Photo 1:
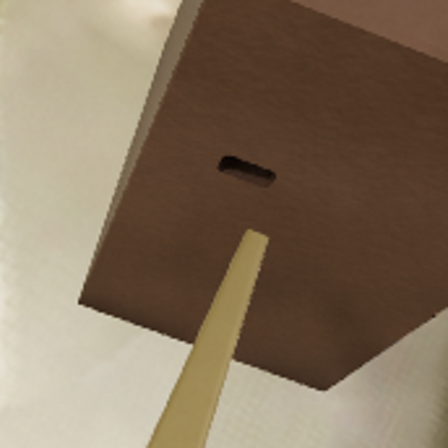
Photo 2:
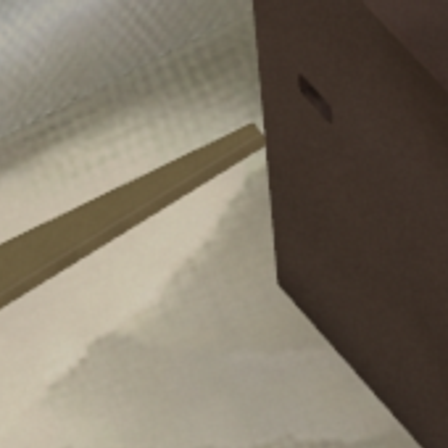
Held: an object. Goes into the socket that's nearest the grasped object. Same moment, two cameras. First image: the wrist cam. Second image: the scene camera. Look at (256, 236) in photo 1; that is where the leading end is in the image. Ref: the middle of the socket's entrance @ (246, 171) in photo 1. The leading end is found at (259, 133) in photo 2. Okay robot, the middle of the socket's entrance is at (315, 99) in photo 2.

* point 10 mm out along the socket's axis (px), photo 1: (222, 251)
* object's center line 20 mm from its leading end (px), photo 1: (191, 406)
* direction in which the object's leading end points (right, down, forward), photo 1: [0.36, -0.90, 0.26]
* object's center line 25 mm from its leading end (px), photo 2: (61, 242)
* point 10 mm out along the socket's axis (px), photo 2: (243, 145)
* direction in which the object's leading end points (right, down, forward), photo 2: [0.85, -0.50, 0.19]
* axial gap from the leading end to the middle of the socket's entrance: 9.1 mm
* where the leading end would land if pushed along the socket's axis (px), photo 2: (326, 91)
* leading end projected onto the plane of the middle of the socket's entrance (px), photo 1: (278, 161)
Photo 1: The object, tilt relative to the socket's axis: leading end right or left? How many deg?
right, 4 degrees
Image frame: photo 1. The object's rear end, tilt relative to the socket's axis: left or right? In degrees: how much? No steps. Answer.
left, 4 degrees
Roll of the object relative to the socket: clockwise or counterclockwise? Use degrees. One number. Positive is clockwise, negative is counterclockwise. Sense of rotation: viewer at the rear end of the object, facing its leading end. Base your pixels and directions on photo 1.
-1
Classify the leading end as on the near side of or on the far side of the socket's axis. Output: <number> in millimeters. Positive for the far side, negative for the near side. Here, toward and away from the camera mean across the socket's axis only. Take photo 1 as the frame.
-3.5
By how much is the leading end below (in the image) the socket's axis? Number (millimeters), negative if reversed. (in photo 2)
-0.1
